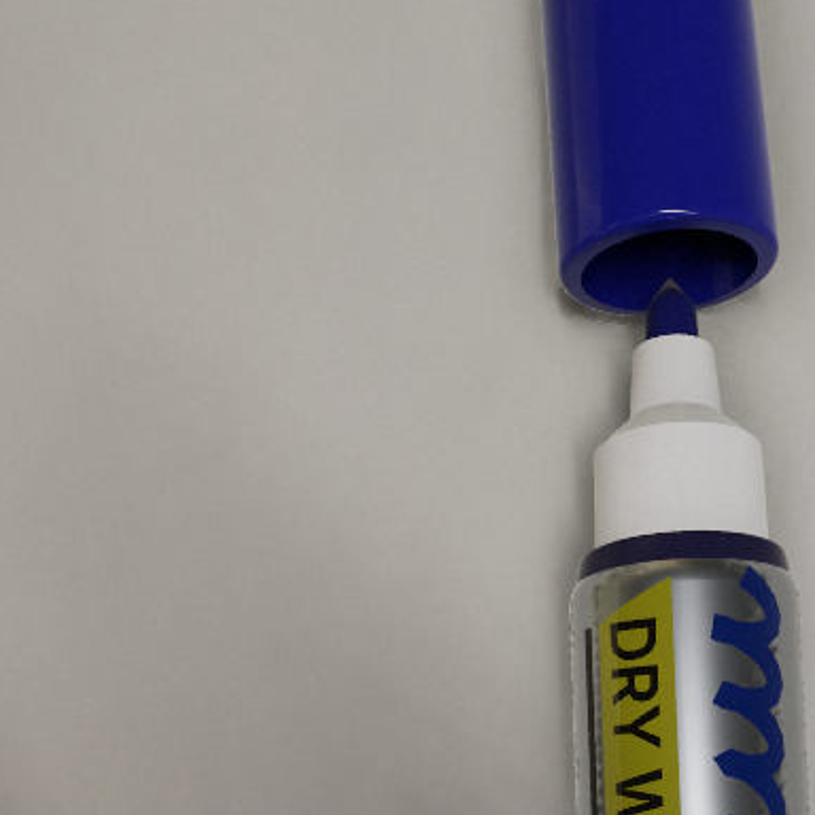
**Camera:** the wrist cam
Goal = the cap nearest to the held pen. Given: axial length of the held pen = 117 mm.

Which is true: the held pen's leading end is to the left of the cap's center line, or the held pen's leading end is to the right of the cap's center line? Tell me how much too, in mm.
0.0 mm
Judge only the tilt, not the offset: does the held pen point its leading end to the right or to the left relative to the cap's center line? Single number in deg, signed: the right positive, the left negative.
+2
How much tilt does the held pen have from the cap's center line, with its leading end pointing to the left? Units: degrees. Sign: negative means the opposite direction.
-2
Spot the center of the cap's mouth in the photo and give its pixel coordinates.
x=668, y=273
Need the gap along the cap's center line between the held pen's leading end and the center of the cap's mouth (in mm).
0.2
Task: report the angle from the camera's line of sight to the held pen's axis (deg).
60
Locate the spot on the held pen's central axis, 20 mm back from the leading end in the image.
x=679, y=501
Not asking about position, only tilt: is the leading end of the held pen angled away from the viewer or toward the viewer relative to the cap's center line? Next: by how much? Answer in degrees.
7° away
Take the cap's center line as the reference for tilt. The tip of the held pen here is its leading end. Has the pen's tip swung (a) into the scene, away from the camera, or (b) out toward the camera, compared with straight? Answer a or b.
a
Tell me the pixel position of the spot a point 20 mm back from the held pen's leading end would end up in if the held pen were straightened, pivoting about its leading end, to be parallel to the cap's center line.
x=689, y=507
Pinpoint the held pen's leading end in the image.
x=669, y=277
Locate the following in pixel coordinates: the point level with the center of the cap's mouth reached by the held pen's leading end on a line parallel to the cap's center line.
x=669, y=274
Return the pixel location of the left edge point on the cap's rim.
x=581, y=284
